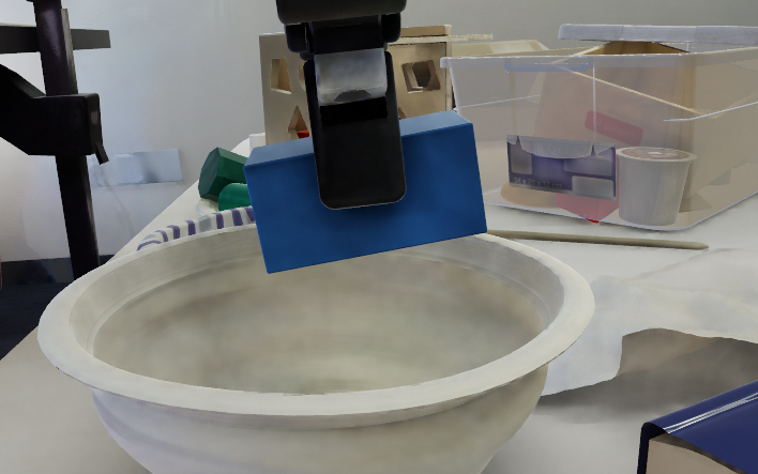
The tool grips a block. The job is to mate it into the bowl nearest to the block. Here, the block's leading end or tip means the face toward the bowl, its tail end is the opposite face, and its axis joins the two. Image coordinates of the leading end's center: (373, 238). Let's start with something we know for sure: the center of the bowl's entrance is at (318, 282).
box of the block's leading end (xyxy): [267, 205, 488, 274]
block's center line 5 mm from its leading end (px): (370, 221)
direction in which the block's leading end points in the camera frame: [0.18, 0.95, 0.27]
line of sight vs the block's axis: 72.7°
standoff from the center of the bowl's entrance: 14 mm
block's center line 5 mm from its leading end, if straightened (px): (372, 221)
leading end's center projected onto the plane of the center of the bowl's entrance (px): (374, 285)
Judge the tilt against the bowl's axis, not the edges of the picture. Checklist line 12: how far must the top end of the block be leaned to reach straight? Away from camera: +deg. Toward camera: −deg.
1.6°
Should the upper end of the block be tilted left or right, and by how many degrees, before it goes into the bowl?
Right, 8.2 degrees
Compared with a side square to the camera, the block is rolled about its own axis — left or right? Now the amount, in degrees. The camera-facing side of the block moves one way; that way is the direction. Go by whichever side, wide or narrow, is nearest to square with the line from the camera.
right, 1.3°
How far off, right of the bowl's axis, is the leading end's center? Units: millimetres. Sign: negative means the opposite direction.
16
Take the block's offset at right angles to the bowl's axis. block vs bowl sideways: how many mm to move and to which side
16 mm, left
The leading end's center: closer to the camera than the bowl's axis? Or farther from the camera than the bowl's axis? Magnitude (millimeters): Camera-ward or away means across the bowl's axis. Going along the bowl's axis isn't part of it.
closer, 5 mm
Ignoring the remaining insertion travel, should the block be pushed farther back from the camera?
Yes.
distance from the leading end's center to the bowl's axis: 17 mm
